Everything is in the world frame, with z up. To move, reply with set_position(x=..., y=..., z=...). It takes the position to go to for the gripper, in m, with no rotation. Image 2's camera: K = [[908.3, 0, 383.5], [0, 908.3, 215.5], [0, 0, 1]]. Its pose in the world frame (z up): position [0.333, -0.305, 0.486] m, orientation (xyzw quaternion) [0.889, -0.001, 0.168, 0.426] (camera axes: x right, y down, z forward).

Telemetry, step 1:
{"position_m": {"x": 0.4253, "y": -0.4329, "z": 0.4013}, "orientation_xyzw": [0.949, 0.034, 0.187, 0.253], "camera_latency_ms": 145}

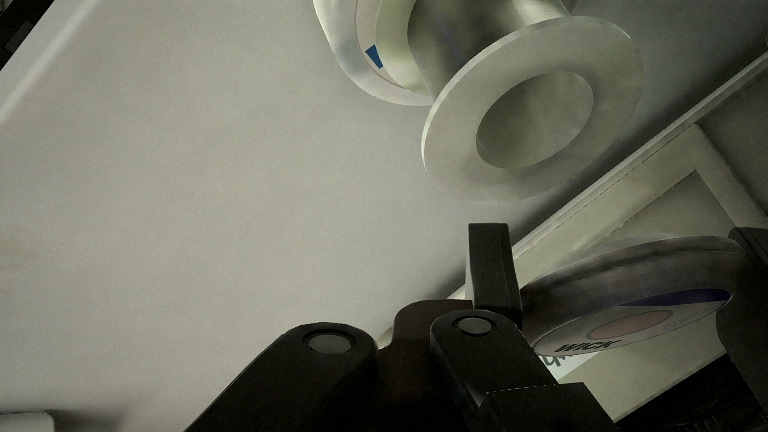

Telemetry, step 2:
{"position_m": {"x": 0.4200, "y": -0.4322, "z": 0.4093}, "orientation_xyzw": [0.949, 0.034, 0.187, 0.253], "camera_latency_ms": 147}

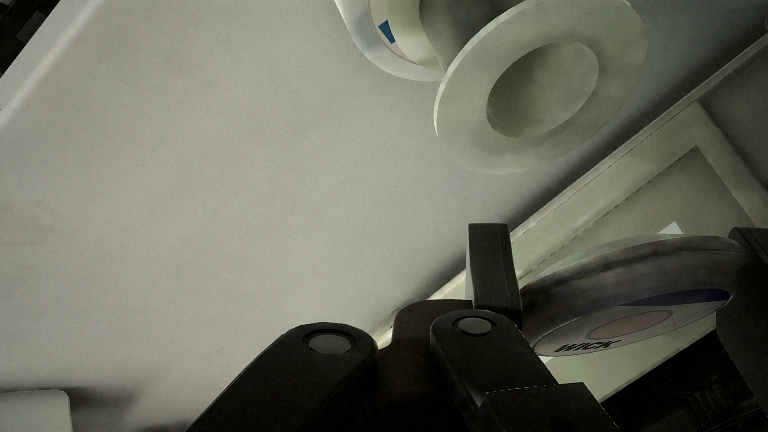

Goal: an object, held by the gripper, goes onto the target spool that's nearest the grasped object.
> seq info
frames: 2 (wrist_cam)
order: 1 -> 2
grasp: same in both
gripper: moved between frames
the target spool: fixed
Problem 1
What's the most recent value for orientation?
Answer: [0.949, 0.034, 0.187, 0.253]

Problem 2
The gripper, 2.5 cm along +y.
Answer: set_position(x=0.4200, y=-0.4072, z=0.4093)

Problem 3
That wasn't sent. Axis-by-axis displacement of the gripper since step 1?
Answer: {"x": -0.0053, "y": 0.0007, "z": 0.0080}
